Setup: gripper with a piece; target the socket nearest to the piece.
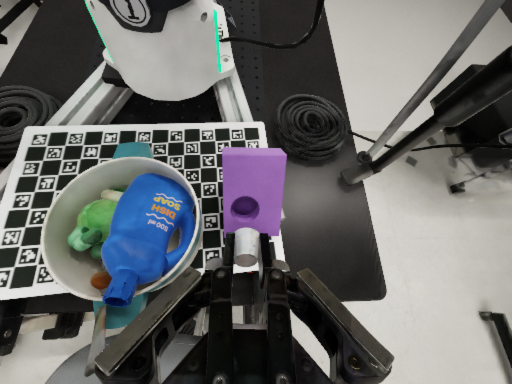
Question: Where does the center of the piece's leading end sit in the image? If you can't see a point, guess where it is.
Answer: [246, 236]
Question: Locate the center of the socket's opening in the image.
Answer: [245, 209]
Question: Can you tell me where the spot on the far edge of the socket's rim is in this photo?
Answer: [246, 222]
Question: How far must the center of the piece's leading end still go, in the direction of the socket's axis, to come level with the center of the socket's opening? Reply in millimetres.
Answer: 21.4 mm
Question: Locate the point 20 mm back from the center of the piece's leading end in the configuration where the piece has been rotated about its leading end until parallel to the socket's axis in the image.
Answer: [248, 251]
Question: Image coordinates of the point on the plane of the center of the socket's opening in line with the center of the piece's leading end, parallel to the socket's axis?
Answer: [244, 223]
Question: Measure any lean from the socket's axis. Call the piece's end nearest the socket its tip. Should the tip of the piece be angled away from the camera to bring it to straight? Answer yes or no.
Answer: yes
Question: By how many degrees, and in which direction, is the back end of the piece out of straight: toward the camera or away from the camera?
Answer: 15°, away from the camera
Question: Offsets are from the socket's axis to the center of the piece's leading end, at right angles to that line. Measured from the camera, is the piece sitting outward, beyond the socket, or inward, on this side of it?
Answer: Outward
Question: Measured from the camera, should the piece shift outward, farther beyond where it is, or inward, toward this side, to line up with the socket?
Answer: Inward
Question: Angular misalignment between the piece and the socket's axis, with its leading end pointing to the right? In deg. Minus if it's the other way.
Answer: 6
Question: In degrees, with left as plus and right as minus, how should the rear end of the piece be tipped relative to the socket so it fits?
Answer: -6°
